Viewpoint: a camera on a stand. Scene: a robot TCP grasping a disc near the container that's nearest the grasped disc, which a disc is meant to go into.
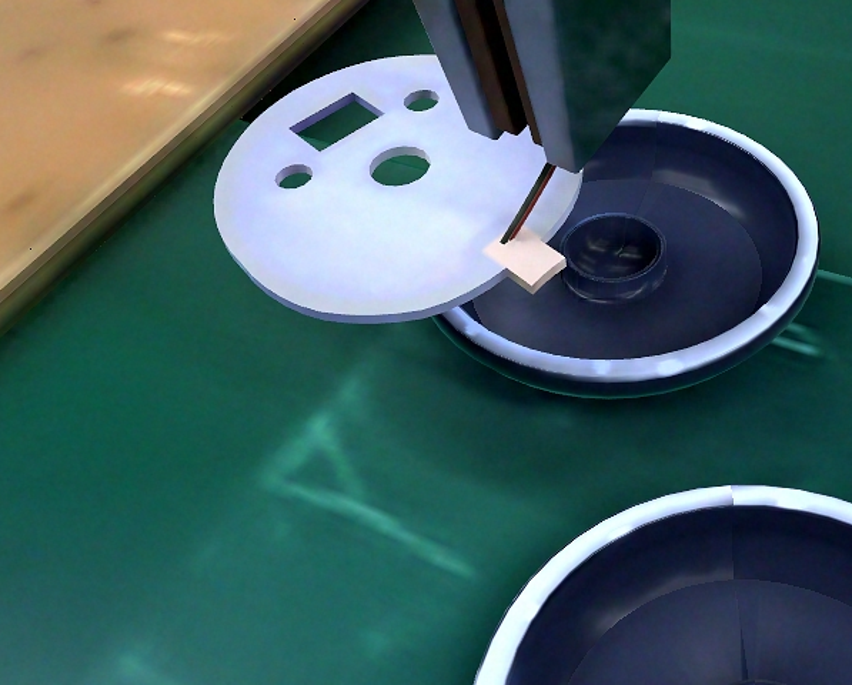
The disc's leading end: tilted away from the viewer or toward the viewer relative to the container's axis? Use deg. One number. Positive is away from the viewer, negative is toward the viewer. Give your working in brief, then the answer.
Leading end at (412, 179)
20 mm back along its center line: (386, 58)
If it were straight, that would be at (385, 57)
The difference has a component of 2.0 px toward the viewer
At about 4.19 px/mm, that's 2.0 / 4.19 = 0.5 mm
Its tail end leans asin(0.5 / 20) = 1° that way, so its leading end points away from the viewer
Final answer: 1
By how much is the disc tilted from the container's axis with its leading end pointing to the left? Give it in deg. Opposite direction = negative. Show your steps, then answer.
Leading end at (412, 179)
20 mm back along its center line: (386, 58)
If it were straight, that would be at (385, 57)
The difference has a component of 1.2 px to the right
At about 7.73 px/mm, that's 1.2 / 7.73 = 0.2 mm
Its tail end leans asin(0.2 / 20) = 1° that way, so its leading end points to the left
Final answer: 1
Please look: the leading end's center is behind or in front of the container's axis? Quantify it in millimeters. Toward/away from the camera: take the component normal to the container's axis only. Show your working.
Leading end at (412, 179), container at (611, 226)
Gap along the axis ≈ 22.3 mm
Pushed straight in, it lands at (437, 289)
Its miss has a component of 40.0 px toward the viewer
Scale that way ≈ 4.18 px/mm
Offset = 40.0 / 4.18 = 9.6 mm
Final answer: 9.6 mm in front
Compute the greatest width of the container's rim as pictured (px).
361
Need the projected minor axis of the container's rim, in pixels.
239
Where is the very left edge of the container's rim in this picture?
(434, 249)
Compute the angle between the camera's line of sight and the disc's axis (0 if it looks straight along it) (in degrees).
51
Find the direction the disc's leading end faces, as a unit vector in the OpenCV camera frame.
[0.09, 0.65, 0.75]
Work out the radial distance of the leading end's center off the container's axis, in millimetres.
31.0
